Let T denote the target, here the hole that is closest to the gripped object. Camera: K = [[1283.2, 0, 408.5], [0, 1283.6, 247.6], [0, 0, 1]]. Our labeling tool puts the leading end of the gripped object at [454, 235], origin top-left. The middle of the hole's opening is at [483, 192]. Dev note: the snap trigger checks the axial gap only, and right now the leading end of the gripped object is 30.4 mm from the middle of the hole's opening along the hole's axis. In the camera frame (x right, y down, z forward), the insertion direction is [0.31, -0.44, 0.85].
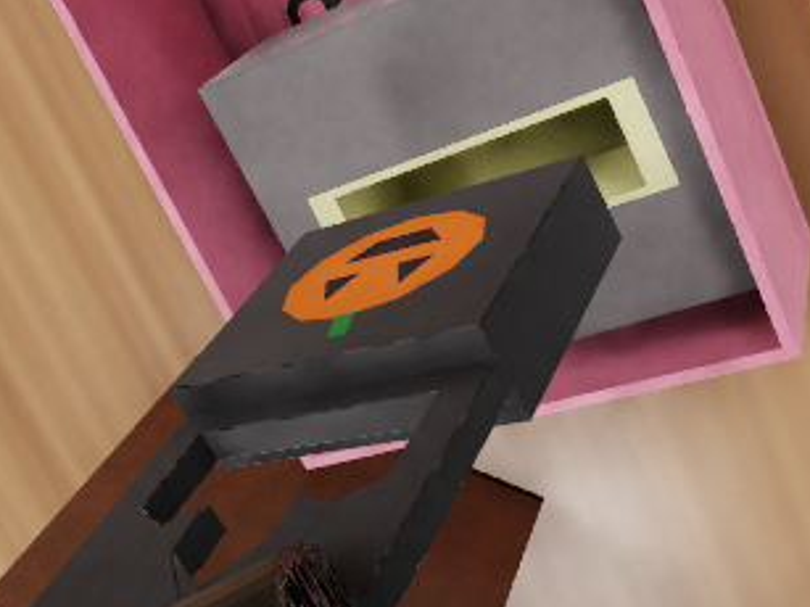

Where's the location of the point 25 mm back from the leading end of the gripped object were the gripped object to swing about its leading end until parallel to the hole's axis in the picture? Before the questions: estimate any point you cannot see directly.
[414, 296]

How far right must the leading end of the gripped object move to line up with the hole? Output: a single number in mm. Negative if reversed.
-2

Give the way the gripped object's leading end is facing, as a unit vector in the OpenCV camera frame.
[0.39, -0.53, 0.76]

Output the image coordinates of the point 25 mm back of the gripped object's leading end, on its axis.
[402, 309]

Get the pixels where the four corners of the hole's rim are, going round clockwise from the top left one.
[333, 198], [607, 96], [647, 185], [375, 276]

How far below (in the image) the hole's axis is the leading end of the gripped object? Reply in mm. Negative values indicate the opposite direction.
-5

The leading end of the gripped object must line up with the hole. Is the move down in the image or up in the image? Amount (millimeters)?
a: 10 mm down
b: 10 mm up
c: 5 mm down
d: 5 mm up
c

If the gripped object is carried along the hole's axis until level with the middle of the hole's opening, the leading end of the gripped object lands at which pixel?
[494, 173]

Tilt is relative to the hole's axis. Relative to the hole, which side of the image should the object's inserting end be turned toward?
Left

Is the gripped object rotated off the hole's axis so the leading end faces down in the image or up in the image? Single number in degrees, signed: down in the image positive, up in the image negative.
-7.1

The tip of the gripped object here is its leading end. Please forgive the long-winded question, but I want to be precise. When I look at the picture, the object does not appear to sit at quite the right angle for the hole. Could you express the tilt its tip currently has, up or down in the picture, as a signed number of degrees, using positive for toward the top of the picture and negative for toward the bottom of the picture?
+7.1°

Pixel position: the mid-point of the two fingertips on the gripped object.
[297, 604]

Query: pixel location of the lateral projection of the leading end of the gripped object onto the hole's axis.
[442, 255]

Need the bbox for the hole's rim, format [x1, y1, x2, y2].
[333, 96, 647, 276]

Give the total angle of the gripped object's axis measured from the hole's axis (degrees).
8.7
